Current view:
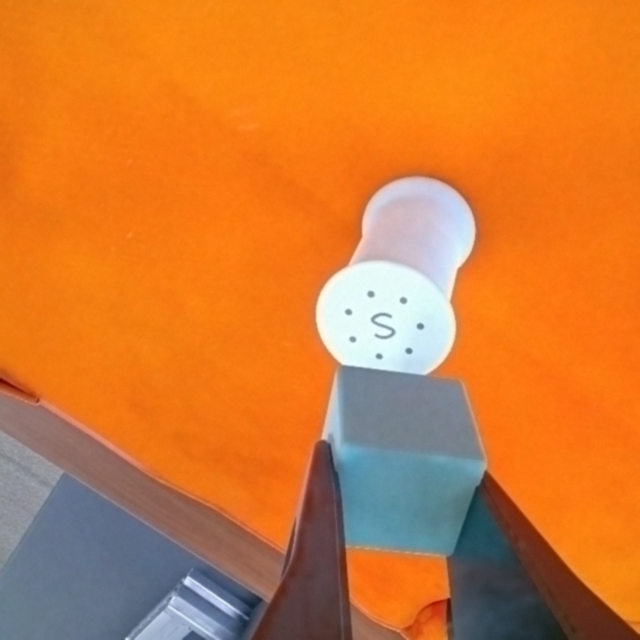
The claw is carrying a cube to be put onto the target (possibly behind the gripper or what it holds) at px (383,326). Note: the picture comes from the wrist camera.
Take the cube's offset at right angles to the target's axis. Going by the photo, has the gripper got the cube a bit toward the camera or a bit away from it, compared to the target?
A bit away from the camera, 8 mm.
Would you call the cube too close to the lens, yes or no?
No
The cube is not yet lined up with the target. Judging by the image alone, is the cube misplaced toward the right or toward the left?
Toward the right
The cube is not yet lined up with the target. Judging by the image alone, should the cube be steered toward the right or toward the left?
Toward the left
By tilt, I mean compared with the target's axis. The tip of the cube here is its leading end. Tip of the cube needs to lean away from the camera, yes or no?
No
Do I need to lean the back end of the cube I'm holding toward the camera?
No.
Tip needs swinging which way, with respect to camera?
Toward the camera.
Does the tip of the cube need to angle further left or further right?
Further right
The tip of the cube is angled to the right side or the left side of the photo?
It is angled to the left side.
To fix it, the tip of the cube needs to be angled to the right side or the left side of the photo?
It needs to be angled to the right side.
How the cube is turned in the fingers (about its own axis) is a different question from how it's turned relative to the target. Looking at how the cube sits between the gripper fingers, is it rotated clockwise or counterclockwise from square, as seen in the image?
Clockwise
